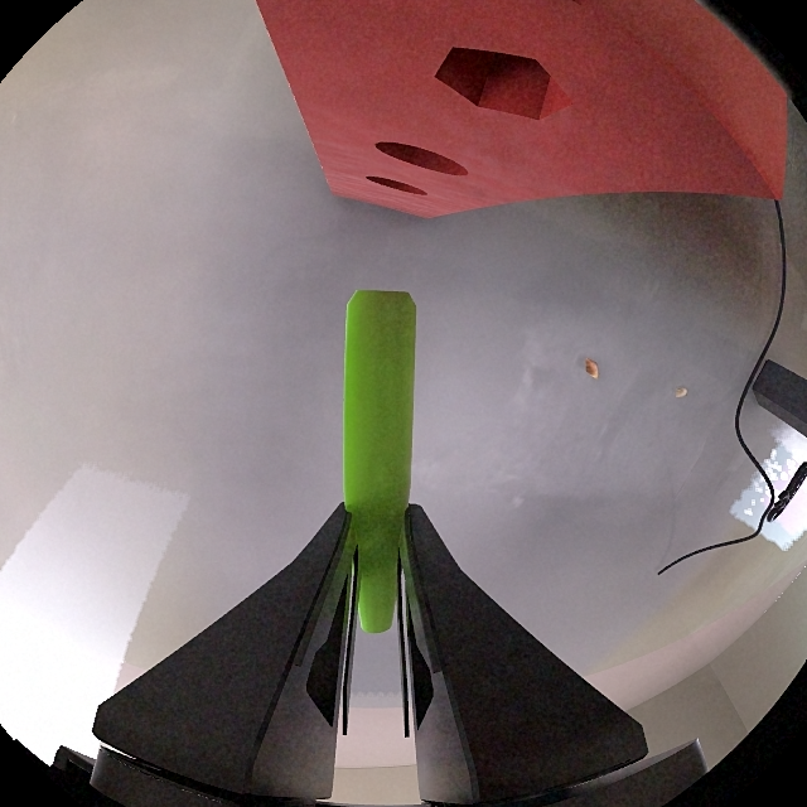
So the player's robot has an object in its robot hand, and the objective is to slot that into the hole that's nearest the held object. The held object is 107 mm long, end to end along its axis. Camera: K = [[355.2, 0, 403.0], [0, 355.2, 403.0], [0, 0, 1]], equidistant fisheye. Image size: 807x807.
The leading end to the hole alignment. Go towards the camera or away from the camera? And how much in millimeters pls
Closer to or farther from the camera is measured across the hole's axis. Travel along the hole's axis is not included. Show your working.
Leading end at (382, 291), hole at (422, 158)
Gap along the axis ≈ 30.6 mm
Pushed straight in, it lands at (419, 162)
Its miss has a component of 3.9 px away from the camera
Scale that way ≈ 1.14 px/mm
Offset = 3.9 / 1.14 = 3.4 mm
Answer: towards, 3.4 mm
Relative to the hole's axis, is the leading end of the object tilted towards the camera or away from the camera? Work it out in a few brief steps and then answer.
If it were straight, the object would be seen about 97° from end-on
It's seen about 89° from end-on
Its rear end leans 97 - 89 = 8° towards the camera, so its leading end points away from the camera
Answer: away
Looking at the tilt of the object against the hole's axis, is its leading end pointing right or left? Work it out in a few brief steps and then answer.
Leading end at (382, 291)
50 mm back along its center line: (377, 490)
If it were straight, that would be at (338, 471)
The difference has a component of 40.5 px right
At about 3.71 px/mm, that's 40.5 / 3.71 = 10.9 mm
Its rear end leans asin(10.9 / 50) = 13° that way, so its leading end points left
Answer: left
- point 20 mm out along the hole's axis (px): (396, 246)
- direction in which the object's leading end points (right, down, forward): [0.04, -0.96, -0.29]
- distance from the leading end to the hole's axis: 3.4 mm
